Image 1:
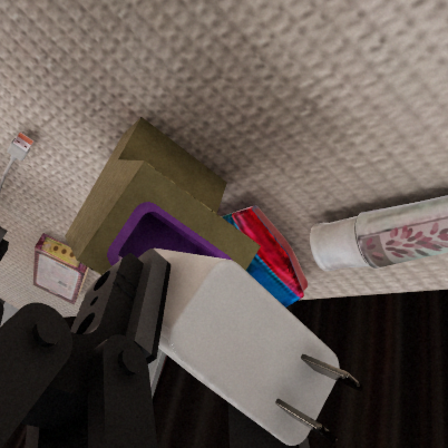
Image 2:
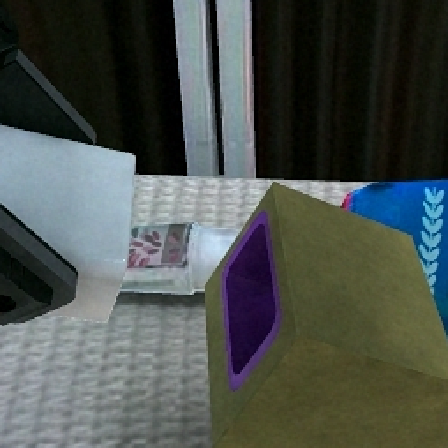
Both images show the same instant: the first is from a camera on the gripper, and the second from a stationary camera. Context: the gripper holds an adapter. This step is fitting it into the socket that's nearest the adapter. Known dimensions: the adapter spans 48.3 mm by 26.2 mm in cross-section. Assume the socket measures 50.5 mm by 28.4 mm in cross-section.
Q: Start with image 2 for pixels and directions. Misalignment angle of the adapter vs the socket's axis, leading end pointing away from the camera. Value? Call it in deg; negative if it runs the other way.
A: -5
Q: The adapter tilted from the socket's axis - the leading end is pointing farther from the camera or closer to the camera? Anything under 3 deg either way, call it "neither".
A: closer
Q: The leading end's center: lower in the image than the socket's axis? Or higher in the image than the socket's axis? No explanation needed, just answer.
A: higher
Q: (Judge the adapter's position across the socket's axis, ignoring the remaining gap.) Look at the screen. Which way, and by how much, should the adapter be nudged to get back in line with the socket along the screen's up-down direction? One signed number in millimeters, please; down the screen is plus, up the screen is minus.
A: +5.5 mm
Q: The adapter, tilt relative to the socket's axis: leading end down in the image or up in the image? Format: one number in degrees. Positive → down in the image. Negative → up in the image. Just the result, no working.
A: -8
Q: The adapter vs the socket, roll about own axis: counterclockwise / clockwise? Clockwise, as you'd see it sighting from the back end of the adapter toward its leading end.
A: clockwise
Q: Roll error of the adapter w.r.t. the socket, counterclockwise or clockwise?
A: clockwise
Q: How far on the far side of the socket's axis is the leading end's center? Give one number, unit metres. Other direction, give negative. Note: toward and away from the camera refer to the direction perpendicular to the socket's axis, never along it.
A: -0.0154
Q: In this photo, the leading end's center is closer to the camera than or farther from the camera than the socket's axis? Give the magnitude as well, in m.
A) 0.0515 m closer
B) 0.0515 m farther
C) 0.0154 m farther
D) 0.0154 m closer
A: D
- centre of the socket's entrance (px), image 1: (174, 261)
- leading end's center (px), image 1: (179, 314)
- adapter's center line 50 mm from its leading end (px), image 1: (264, 355)
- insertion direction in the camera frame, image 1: [-0.30, -0.05, 0.95]
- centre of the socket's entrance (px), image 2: (248, 295)
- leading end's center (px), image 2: (121, 235)
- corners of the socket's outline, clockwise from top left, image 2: (263, 217), (277, 321), (233, 382), (224, 274)
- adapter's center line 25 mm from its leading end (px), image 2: (29, 218)
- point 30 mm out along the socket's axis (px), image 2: (162, 268)
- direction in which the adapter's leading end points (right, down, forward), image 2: [0.89, 0.21, 0.40]
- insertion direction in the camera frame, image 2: [0.82, 0.34, 0.47]
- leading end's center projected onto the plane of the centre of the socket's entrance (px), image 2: (271, 284)
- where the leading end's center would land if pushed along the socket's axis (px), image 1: (142, 277)
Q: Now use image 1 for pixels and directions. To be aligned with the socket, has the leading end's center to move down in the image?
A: no
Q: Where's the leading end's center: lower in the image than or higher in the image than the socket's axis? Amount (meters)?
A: lower, 0.0062 m
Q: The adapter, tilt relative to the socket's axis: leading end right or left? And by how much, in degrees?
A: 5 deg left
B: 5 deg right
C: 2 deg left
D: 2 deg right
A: A
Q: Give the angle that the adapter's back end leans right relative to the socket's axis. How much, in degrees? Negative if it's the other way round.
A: 5
